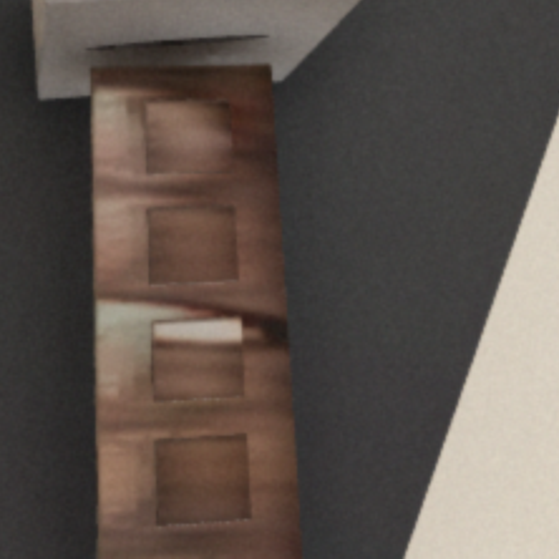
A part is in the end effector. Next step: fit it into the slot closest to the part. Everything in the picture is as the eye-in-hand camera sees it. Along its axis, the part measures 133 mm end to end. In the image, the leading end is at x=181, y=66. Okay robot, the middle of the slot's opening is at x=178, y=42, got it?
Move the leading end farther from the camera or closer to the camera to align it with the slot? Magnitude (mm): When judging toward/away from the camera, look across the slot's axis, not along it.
0 mm
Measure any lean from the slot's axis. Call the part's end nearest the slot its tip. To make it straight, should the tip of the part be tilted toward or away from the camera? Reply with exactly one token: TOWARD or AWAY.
TOWARD
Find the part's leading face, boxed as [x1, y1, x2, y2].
[89, 63, 271, 68]
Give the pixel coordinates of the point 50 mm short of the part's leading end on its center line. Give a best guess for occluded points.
x=195, y=412
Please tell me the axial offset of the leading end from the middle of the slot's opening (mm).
4 mm
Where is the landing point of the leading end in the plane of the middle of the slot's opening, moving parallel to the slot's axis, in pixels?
x=179, y=42
